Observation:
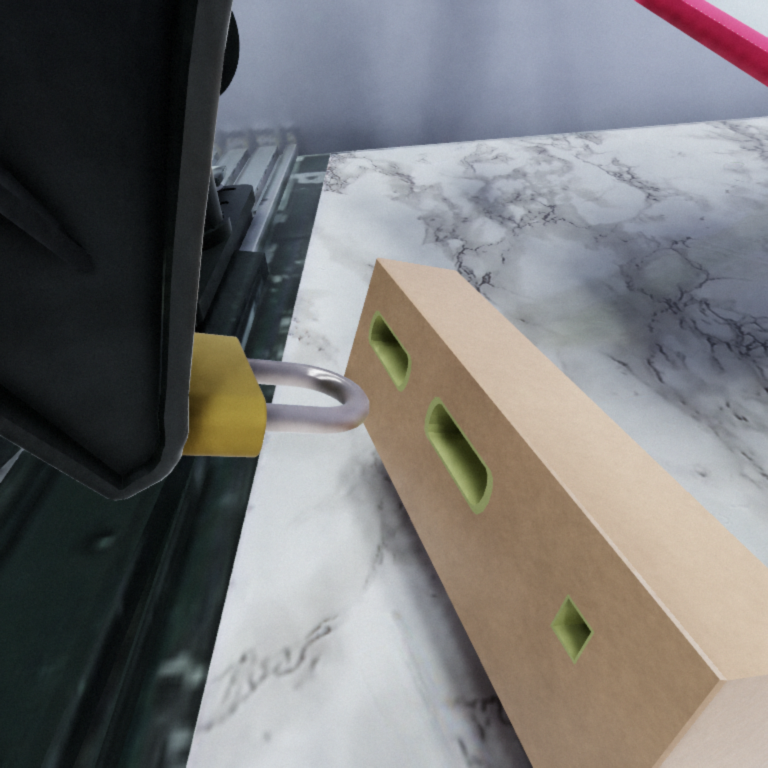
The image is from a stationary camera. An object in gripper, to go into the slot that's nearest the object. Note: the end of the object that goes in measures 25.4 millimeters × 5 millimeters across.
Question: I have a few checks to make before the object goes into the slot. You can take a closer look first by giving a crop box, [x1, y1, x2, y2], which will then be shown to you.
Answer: [30, 140, 500, 610]
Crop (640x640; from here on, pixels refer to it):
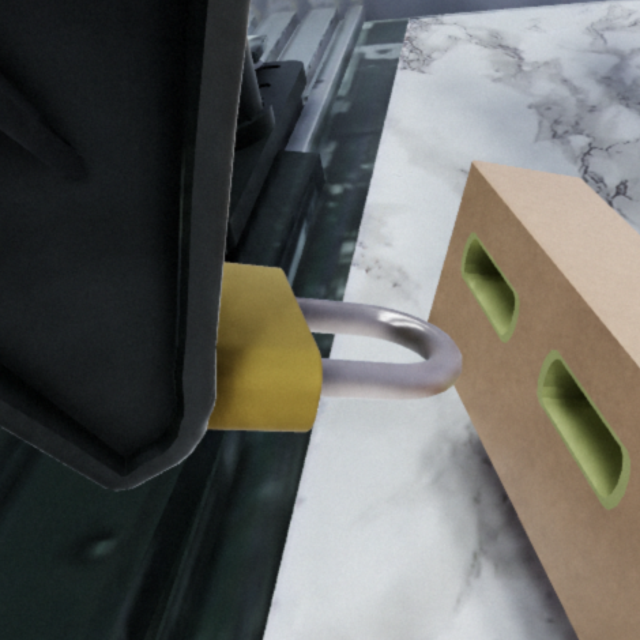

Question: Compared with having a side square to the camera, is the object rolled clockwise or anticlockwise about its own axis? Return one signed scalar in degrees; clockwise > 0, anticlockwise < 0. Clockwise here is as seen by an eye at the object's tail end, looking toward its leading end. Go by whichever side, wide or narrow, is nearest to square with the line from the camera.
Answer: 24.5

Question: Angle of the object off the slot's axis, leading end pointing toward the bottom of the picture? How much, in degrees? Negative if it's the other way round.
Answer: -0.1

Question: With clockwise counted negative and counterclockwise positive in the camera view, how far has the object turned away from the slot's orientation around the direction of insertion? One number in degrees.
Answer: +6.5°

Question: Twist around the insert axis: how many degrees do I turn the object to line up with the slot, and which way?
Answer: 6.5°, clockwise

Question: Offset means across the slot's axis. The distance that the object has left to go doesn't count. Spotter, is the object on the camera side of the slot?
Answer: Yes

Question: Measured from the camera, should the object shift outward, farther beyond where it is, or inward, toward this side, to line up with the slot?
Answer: Outward

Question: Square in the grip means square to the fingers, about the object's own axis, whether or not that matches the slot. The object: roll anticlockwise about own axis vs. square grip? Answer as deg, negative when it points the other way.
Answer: 7.1
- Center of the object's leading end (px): [457, 354]
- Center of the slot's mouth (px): [579, 424]
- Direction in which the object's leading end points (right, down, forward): [0.91, 0.08, 0.42]
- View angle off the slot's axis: 60.0 degrees
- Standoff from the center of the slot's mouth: 24.6 mm
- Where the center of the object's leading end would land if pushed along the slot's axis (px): [600, 364]
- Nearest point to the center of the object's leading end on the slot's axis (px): [439, 418]
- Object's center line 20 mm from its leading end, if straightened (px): [324, 344]
